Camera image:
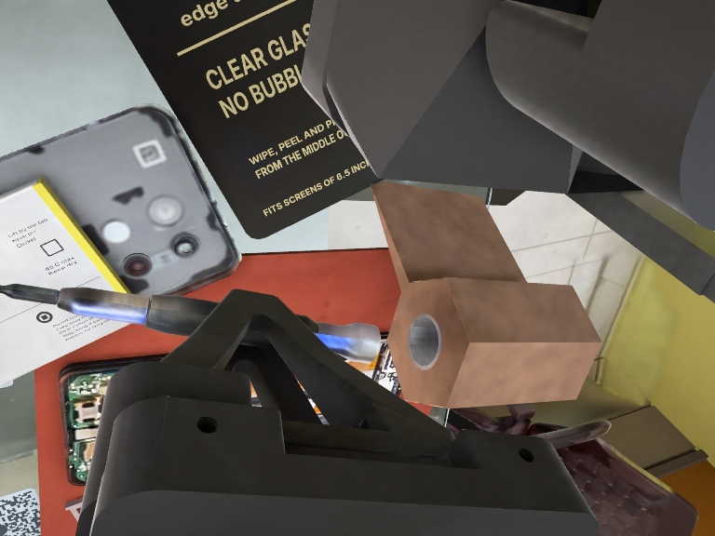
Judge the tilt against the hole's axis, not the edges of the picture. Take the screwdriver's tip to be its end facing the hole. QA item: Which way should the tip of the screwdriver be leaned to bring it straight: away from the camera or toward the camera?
The tip should be leaned 7° away from the camera.
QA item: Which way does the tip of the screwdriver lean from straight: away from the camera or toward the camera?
The tip leans 7° toward the camera.
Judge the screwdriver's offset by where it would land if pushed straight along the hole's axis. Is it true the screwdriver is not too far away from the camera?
Yes
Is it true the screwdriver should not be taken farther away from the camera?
No
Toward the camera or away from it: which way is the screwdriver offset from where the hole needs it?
Toward
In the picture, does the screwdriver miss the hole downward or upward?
It misses downward in the picture.
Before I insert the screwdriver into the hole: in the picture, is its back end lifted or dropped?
Lifted
